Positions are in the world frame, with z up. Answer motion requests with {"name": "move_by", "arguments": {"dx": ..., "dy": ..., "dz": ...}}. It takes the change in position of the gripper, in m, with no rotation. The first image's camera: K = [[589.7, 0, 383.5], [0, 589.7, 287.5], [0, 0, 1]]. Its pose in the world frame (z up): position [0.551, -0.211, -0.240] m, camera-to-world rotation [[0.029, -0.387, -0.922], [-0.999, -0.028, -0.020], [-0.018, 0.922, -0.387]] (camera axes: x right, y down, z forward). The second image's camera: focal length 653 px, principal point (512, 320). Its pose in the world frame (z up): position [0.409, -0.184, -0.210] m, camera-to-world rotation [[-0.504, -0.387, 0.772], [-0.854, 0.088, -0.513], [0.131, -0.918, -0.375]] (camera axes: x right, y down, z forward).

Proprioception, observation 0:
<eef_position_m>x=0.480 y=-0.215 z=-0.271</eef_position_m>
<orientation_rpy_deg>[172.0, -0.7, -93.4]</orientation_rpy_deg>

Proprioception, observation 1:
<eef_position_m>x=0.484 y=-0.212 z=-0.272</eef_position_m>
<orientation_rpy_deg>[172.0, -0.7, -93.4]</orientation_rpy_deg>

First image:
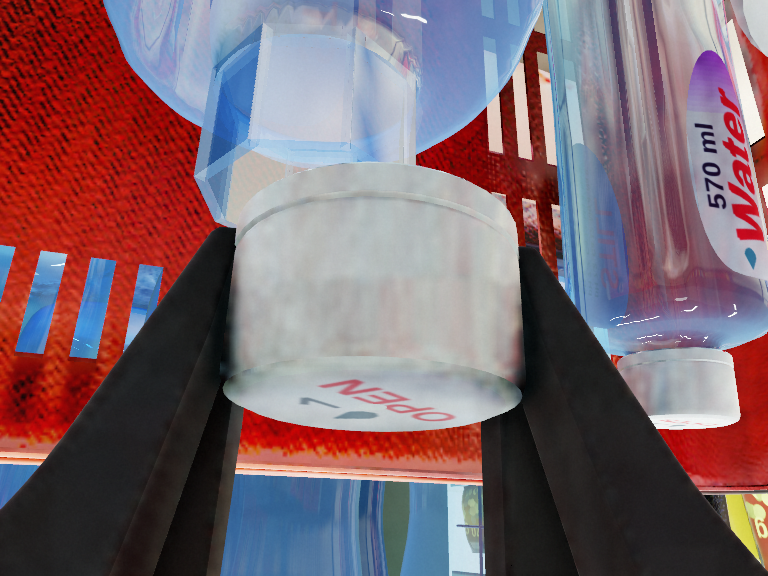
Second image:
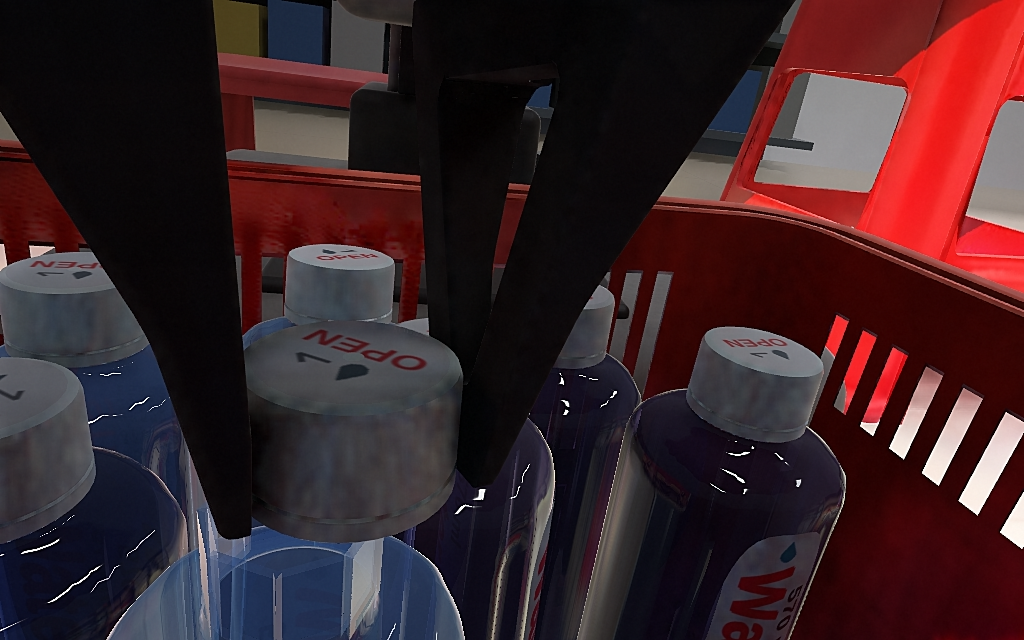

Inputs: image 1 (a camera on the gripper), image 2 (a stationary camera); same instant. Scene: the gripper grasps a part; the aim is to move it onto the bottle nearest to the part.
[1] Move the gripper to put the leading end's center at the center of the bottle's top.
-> {"name": "move_by", "arguments": {"dx": 0.000, "dy": 0.008, "dz": -0.005}}
